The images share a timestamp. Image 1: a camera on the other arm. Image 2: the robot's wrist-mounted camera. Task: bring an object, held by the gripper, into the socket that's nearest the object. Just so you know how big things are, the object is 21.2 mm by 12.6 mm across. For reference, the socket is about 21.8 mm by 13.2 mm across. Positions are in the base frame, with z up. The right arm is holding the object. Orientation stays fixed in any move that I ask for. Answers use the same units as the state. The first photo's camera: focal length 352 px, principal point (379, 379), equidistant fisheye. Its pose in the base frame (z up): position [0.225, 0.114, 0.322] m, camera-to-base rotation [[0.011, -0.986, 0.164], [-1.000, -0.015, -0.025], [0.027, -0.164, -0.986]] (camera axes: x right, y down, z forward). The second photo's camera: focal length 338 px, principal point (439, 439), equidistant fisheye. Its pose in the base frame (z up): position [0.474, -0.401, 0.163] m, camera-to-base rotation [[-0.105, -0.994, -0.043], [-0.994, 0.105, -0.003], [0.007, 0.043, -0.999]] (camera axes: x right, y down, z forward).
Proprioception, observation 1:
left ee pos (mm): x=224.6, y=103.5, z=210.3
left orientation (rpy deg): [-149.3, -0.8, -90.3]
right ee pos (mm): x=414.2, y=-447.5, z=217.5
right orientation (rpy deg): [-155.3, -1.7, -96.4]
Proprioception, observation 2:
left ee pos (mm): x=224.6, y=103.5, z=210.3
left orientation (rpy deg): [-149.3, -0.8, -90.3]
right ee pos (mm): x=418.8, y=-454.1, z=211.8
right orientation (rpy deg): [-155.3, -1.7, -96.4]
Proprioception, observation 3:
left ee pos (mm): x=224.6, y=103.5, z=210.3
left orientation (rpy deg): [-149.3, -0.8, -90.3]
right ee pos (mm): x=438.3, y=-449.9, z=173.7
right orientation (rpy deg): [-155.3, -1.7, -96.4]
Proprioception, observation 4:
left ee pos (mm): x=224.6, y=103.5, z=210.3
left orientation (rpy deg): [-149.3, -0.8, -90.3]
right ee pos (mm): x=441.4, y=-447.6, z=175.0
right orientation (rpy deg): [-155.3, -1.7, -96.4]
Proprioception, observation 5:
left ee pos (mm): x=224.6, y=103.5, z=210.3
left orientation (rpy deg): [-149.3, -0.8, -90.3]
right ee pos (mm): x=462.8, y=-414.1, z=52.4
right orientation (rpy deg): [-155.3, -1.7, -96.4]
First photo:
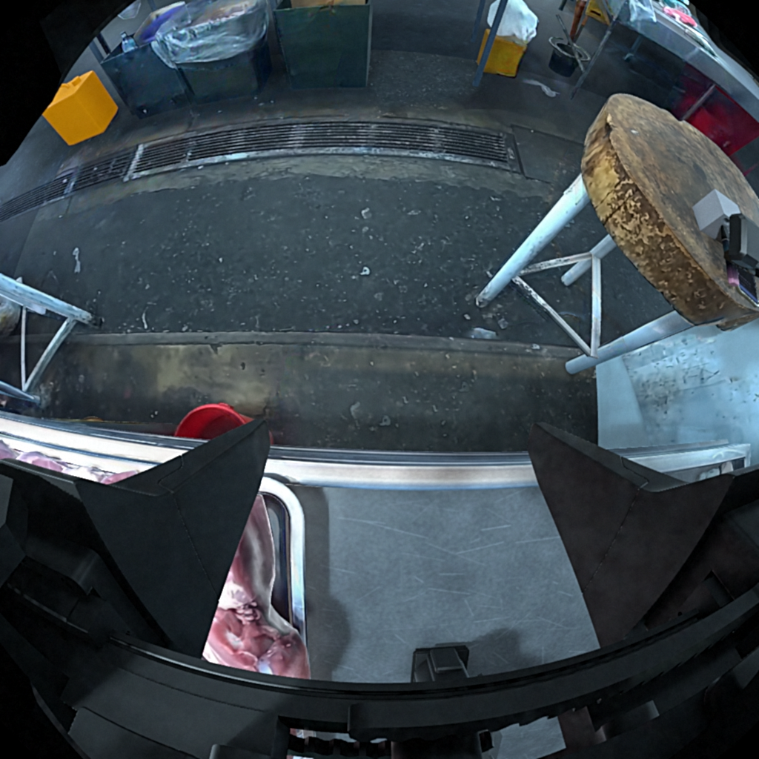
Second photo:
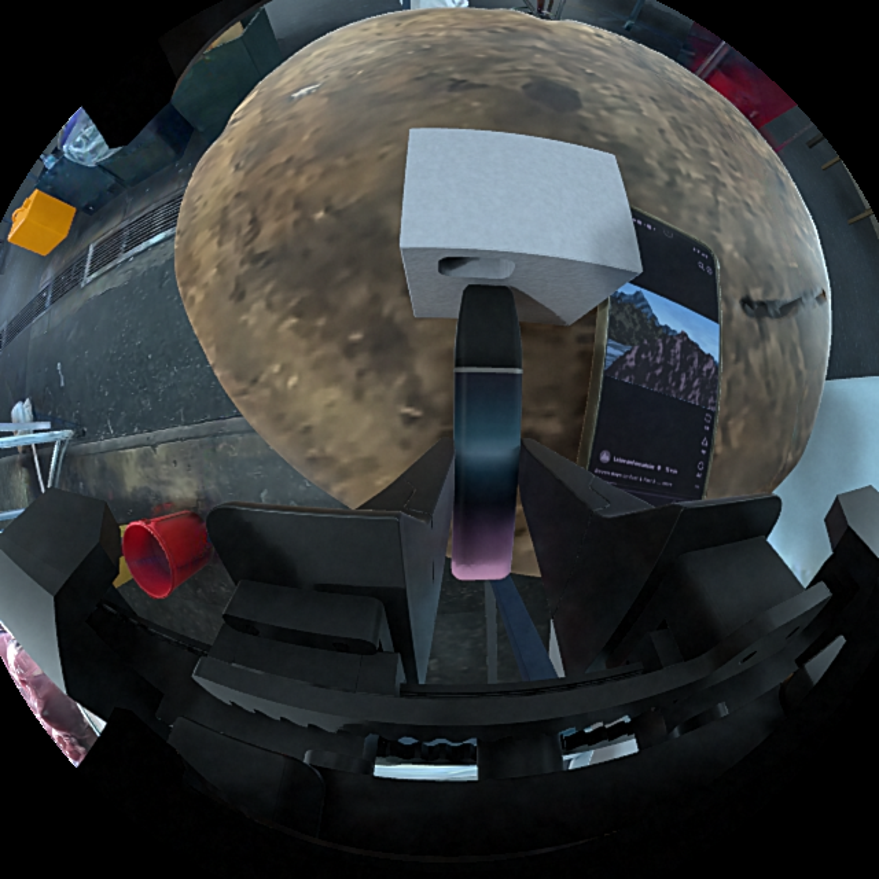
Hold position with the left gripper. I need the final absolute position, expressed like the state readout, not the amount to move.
x=224.6, y=103.5, z=210.3

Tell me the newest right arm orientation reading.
[-155.3, -1.7, -96.4]
